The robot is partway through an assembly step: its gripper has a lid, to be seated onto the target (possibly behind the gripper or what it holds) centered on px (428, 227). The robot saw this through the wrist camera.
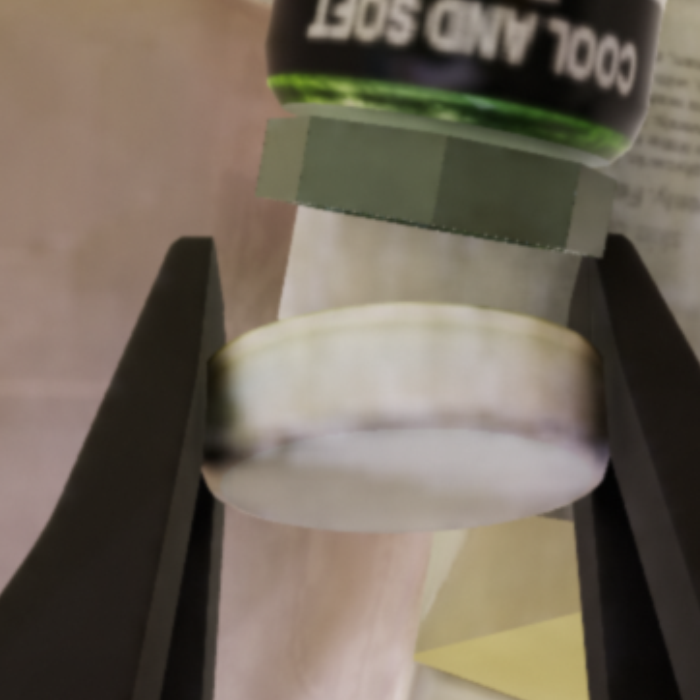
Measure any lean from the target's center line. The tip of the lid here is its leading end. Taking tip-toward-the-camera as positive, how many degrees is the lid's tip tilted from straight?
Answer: -26 degrees

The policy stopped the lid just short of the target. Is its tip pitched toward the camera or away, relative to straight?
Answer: Its tip is pitched away from the camera.

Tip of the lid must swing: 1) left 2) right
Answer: 2

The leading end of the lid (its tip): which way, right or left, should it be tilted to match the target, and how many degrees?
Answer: Right, 11°
